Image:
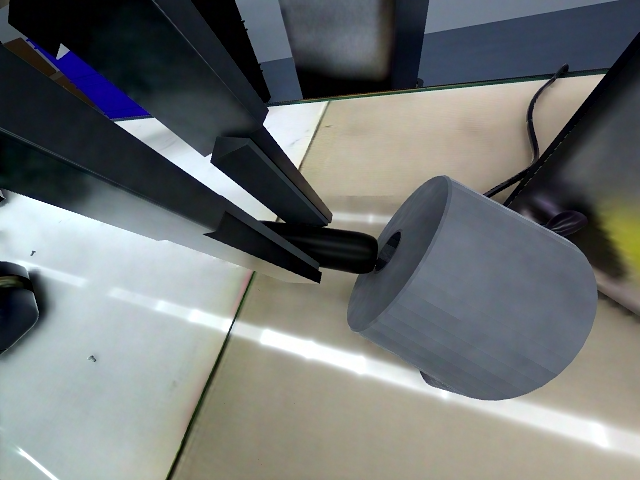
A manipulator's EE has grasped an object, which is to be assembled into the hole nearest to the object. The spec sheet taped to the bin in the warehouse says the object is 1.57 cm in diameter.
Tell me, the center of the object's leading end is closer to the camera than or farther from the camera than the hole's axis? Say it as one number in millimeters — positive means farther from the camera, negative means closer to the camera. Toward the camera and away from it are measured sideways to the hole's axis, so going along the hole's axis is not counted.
+0.9
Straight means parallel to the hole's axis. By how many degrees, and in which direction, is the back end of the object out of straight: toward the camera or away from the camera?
4°, away from the camera
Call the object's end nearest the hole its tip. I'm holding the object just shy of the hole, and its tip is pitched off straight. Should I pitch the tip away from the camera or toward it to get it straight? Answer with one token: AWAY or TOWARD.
AWAY
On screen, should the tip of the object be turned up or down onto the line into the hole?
down
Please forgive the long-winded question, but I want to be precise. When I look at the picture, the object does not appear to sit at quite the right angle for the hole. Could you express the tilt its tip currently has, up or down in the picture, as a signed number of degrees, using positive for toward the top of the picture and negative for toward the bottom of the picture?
+21°
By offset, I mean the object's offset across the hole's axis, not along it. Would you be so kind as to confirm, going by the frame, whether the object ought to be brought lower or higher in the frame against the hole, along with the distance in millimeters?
Higher, 3.4 mm
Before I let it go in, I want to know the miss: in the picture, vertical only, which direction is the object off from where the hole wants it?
Down
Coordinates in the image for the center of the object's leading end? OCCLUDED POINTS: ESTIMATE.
[375, 255]
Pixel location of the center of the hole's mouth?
[387, 251]
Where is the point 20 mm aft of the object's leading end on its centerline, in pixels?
[322, 247]
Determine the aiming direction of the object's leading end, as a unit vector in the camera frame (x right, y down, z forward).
[0.98, 0.15, -0.14]
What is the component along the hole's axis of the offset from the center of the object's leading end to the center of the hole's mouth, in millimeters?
2.7
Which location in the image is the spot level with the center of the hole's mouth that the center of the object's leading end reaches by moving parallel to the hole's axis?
[382, 259]
